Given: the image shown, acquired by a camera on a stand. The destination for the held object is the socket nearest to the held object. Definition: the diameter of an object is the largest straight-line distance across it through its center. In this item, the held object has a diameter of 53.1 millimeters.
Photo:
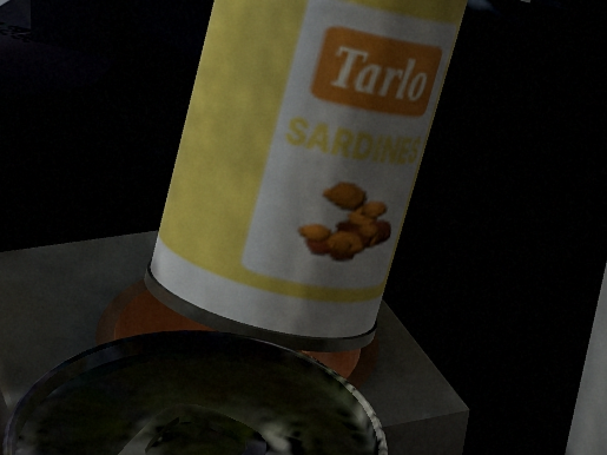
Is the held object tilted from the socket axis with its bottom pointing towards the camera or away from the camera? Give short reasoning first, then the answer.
If it were straight, the held object would be seen about 57° from end-on
It's seen about 73° from end-on
Its back end leans 73 - 57 = 16° away from the camera, so its bottom points towards the camera
Answer: Towards
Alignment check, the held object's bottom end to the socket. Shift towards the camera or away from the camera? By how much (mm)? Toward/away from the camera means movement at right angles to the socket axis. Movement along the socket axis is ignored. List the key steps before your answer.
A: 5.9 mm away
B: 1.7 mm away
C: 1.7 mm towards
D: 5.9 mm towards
Bottom at (260, 304), socket at (238, 336)
Gap along the axis ≈ 10.2 mm
Pushed straight in, it lands at (257, 341)
Its miss has a component of 4.2 px towards the camera
Scale that way ≈ 2.49 px/mm
Offset = 4.2 / 2.49 = 1.7 mm
Answer: B
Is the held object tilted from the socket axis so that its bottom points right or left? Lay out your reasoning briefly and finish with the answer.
Bottom at (260, 304)
50 mm back along its center line: (316, 90)
If it were straight, that would be at (273, 102)
The difference has a component of 43.4 px right
At about 4.74 px/mm, that's 43.4 / 4.74 = 9.2 mm
Its back end leans asin(9.2 / 50) = 11° that way, so its bottom points left
Answer: Left
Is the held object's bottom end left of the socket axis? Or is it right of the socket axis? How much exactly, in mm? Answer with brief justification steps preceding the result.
Bottom at (260, 304), socket at (238, 336)
Gap along the axis ≈ 10.2 mm
Pushed straight in, it lands at (257, 341)
Its miss has a component of 19.7 px right
Scale that way ≈ 4.37 px/mm
Offset = 19.7 / 4.37 = 4.5 mm
Answer: Right, 4.5 mm
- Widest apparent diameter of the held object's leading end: 237 px
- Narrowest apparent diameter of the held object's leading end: 69 px
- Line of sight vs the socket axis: 55 deg
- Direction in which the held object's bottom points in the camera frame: [-0.25, 0.93, 0.27]
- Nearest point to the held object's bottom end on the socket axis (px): (240, 299)
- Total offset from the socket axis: 4.8 mm
